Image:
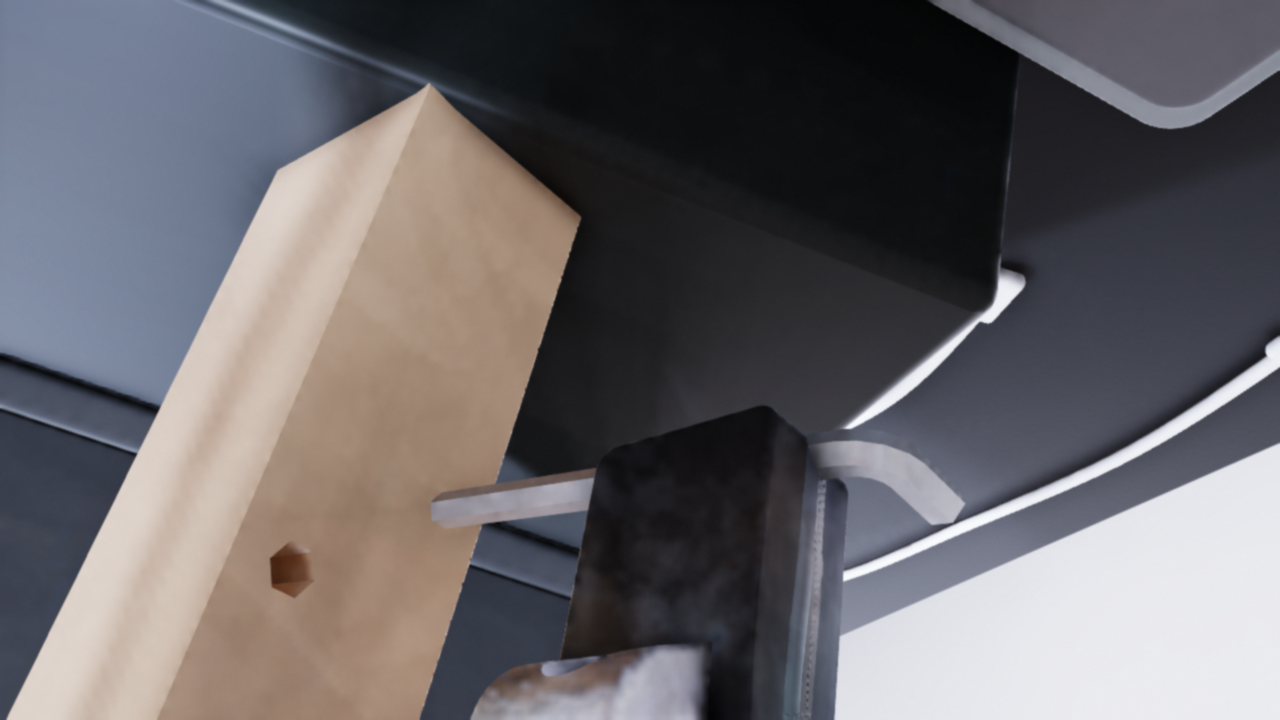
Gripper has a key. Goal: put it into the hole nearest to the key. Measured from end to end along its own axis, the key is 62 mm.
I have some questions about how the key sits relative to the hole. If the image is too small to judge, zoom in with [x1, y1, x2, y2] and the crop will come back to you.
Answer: [190, 290, 620, 720]
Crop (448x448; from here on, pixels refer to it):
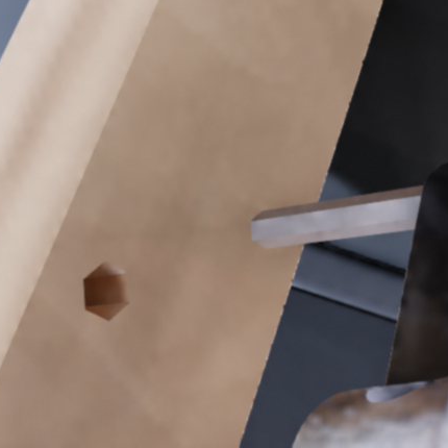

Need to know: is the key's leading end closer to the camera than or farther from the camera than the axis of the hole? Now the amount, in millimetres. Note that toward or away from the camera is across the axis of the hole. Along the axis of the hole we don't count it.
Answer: 1.8 mm farther

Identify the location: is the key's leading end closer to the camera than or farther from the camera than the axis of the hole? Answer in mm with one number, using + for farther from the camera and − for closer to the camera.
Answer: 1.8

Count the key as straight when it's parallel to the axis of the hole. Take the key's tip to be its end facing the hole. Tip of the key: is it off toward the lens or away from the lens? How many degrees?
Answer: Toward the lens, 3°

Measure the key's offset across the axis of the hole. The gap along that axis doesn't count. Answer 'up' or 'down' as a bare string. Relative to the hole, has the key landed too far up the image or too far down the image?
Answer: up

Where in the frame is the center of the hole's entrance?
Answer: (106, 291)

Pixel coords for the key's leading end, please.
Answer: (263, 229)

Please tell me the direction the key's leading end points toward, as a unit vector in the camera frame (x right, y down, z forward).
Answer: [-0.76, 0.17, 0.62]

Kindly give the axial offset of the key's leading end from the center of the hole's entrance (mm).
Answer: 32.3

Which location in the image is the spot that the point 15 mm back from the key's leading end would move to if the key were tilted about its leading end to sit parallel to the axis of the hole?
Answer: (348, 216)

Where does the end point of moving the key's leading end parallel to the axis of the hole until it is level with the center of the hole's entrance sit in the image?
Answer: (115, 252)
